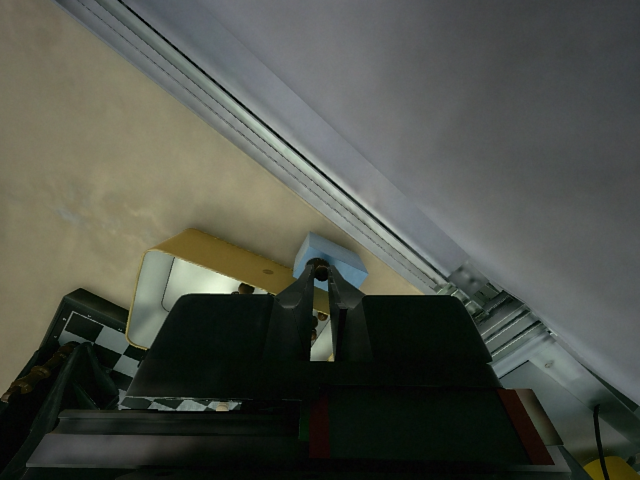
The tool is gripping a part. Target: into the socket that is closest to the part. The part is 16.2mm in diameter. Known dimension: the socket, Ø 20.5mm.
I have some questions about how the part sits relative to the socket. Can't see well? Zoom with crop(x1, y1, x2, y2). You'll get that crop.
crop(260, 220, 360, 320)
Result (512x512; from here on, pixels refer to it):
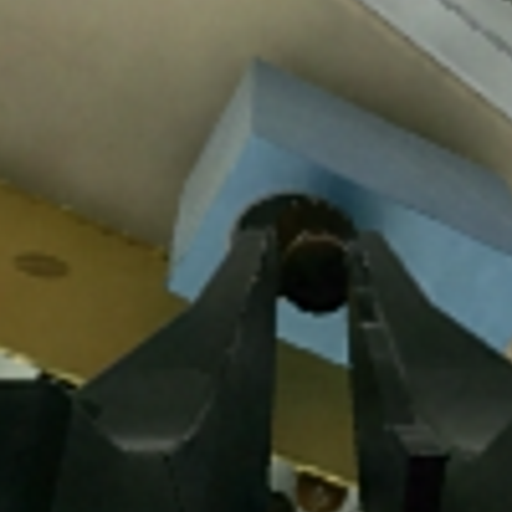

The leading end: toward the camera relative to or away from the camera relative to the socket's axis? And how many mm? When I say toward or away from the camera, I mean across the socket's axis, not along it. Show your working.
Leading end at x=311, y=244, socket at x=288, y=246
Gap along the axis ≈ 3.4 mm
Pushed straight in, it lands at x=310, y=234
Its miss has a component of 10.4 px toward the camera
Scale that way ≈ 5.04 px/mm
Offset = 10.4 / 5.04 = 2.1 mm
Answer: toward, 2.1 mm

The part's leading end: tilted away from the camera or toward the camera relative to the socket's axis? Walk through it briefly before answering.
If it were straight, the part would be seen about 29° from end-on
It's seen about 11° from end-on
Its back end leans 29 - 11 = 18° toward the camera, so its leading end points away from the camera
Answer: away

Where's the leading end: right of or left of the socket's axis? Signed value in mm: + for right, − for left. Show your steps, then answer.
Leading end at x=311, y=244, socket at x=288, y=246
Gap along the axis ≈ 3.4 mm
Pushed straight in, it lands at x=310, y=234
Its miss has a component of 23.2 px right
Scale that way ≈ 5.71 px/mm
Offset = 23.2 / 5.71 = 4.1 mm
Answer: 4.1

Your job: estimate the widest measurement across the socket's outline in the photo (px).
117 px

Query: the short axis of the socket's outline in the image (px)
103 px

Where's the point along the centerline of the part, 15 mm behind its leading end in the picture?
x=315, y=263

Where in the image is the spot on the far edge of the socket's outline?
x=292, y=297

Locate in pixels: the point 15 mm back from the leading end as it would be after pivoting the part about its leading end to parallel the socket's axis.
x=316, y=291

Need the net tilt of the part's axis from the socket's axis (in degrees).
18°
